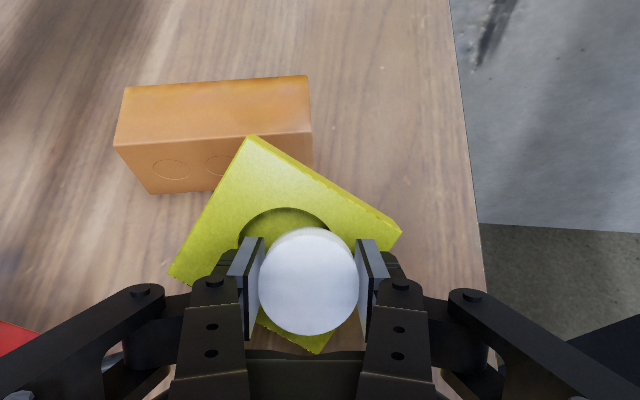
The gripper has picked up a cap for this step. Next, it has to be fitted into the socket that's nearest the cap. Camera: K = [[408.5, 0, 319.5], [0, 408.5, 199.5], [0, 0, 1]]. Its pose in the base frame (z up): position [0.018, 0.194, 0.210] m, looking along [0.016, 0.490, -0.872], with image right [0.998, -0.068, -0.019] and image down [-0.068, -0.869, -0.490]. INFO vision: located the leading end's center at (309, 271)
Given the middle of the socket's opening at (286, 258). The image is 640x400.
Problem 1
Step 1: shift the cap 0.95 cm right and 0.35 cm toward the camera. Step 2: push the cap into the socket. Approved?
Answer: Not yet. That move goes the wrong way. Swing the cap's rear end 6° away from the camera, pivoting on its leading end. Shift the cap 0.95 cm left and 0.35 cm toward the camera. Then slide it straight in.

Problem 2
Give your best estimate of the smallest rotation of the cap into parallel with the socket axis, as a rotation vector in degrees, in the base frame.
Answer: [6, 0, 0]

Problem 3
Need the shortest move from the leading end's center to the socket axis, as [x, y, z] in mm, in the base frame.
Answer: [-9.0, 3.5, 3.1]
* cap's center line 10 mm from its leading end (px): (308, 279)
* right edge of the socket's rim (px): (338, 261)
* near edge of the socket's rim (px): (289, 207)
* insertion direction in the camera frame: [-0.03, -0.21, 0.98]
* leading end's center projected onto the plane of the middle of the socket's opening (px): (309, 268)
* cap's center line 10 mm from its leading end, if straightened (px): (309, 282)
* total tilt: 6°
